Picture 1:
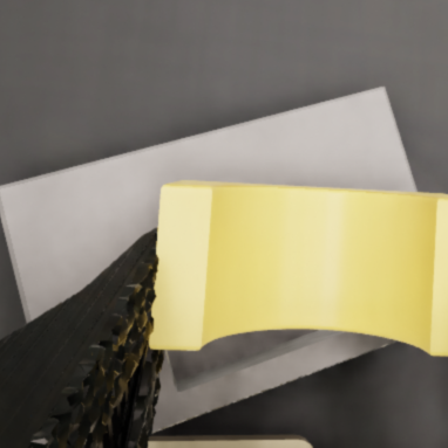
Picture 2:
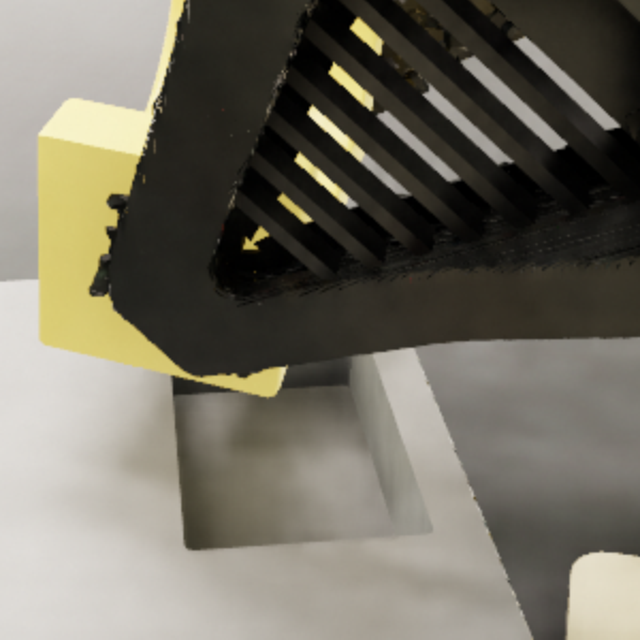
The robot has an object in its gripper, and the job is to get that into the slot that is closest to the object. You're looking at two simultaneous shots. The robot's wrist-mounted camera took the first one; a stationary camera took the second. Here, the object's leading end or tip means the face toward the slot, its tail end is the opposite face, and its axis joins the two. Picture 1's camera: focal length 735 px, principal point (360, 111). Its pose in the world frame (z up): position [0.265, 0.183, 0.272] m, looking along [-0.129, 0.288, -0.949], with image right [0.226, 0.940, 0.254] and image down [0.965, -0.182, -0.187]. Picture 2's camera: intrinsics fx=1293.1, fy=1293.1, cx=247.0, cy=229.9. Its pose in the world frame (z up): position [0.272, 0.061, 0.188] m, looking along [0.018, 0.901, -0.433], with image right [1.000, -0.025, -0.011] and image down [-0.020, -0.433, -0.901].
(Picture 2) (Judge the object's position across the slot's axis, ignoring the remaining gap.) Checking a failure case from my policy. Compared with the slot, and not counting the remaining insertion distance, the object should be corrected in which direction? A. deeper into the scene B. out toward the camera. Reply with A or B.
B

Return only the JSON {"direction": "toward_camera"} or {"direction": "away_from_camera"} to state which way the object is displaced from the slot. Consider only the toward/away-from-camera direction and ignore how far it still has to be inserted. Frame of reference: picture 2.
{"direction": "away_from_camera"}

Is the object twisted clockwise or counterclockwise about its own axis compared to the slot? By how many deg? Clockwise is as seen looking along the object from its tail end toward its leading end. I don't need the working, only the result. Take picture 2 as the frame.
Clockwise, 19°

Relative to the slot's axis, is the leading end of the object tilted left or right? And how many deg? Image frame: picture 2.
Left, 5°

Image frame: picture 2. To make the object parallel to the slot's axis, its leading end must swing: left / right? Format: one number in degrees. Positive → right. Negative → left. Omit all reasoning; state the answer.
5

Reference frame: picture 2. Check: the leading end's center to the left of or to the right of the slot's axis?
Left

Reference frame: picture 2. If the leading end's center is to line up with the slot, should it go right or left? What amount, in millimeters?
Right, 7.8 mm

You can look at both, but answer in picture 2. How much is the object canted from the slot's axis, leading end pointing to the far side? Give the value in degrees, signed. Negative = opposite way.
8

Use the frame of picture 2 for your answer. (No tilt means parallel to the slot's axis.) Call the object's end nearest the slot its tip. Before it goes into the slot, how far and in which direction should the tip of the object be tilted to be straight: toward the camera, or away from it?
8° toward the camera
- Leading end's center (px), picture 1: (311, 253)
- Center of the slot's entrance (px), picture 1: (281, 289)
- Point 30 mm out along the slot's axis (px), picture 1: (303, 296)
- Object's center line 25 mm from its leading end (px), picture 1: (321, 270)
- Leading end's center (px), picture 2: (221, 236)
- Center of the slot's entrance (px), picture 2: (281, 403)
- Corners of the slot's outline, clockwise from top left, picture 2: (165, 305), (351, 294), (435, 533), (184, 551)
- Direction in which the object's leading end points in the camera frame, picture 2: [-0.08, 0.83, 0.56]
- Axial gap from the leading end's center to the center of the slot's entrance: 23.2 mm
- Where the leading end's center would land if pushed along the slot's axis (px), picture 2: (224, 385)
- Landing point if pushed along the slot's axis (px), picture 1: (293, 253)

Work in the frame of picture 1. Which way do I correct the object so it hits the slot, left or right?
left
